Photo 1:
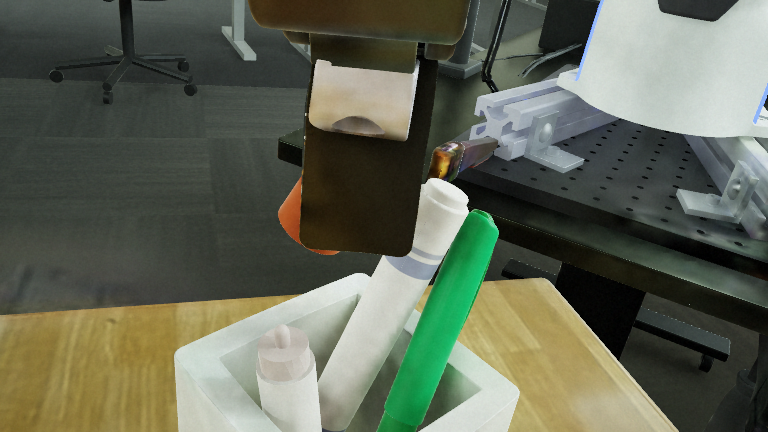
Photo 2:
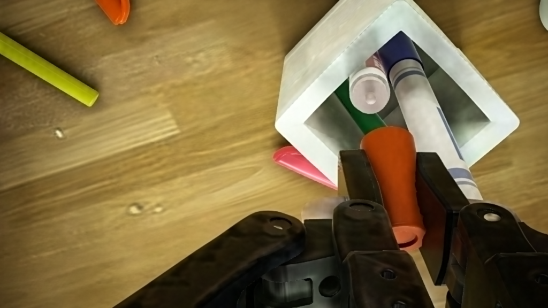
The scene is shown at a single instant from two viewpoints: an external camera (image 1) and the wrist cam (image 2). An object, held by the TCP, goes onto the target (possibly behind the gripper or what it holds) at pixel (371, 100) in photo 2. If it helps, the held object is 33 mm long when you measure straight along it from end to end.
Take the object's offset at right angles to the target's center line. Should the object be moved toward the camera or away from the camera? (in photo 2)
toward the camera

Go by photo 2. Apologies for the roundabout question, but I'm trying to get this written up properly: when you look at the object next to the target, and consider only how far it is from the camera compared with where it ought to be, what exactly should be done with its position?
Move it closer to the camera

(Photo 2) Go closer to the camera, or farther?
Closer.

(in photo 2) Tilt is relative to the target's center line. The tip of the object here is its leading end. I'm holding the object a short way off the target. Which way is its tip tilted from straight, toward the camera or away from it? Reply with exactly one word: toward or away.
toward

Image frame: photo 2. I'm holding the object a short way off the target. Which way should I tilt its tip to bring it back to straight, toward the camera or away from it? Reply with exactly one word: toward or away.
away

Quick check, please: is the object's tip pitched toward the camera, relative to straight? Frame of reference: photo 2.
Yes

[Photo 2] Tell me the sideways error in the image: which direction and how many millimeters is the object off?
Right, 1.3 mm

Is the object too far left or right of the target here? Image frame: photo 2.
right

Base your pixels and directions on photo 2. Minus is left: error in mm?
1.3 mm
